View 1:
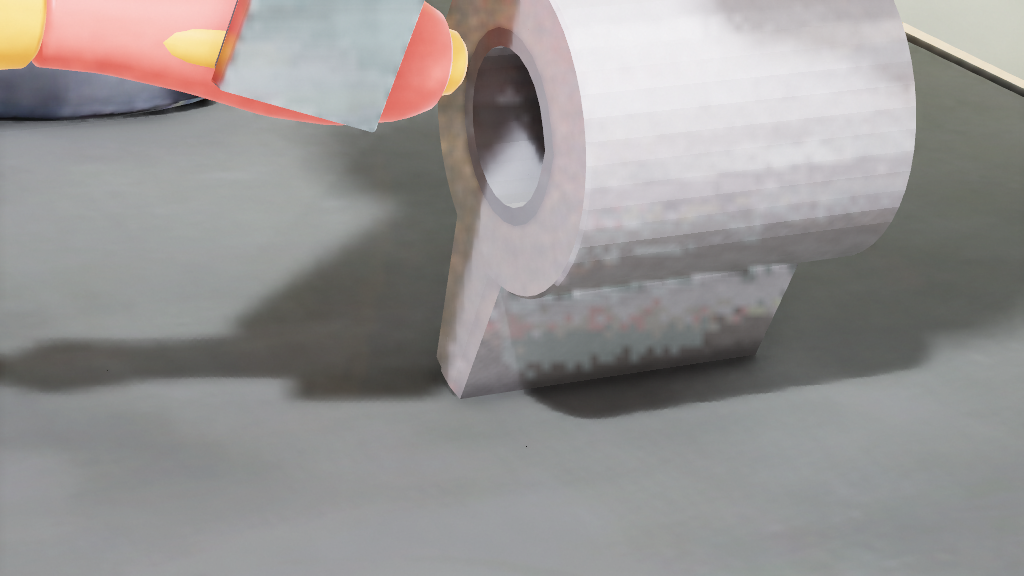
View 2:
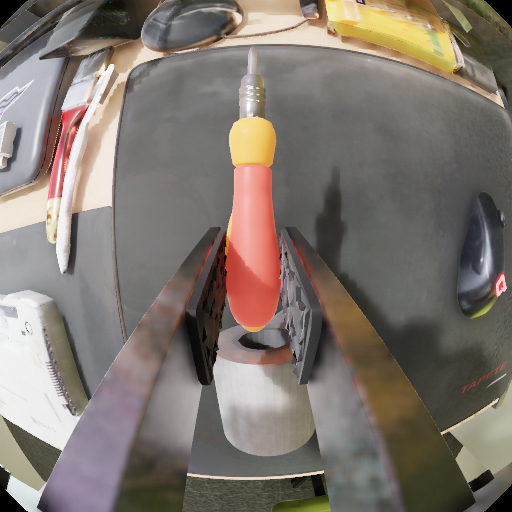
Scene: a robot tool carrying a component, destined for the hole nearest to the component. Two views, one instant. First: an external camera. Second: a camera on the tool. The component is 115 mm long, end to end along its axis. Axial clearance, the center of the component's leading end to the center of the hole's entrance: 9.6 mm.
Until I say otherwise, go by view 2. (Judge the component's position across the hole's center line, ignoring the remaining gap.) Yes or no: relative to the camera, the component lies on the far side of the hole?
No
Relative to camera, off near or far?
Near
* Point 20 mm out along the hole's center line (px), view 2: (261, 297)
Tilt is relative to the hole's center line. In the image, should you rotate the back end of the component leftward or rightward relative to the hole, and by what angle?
Leftward, 3°
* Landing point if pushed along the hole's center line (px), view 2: (255, 350)
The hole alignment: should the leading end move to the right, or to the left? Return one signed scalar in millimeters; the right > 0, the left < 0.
4.3
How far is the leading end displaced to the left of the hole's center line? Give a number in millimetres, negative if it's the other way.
4.3
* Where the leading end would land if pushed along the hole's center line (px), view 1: (523, 58)
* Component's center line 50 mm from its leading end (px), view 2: (252, 202)
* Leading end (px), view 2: (253, 329)
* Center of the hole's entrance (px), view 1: (508, 127)
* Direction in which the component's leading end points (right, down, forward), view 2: [0.00, 0.97, 0.23]
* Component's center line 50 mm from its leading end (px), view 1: (127, 27)
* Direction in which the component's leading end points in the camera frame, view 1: [0.90, 0.07, 0.42]
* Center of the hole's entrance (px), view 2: (264, 338)
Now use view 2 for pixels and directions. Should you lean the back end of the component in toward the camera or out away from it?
away
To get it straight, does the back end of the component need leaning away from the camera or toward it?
Away from the camera
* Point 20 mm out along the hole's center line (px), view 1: (383, 141)
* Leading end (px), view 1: (463, 64)
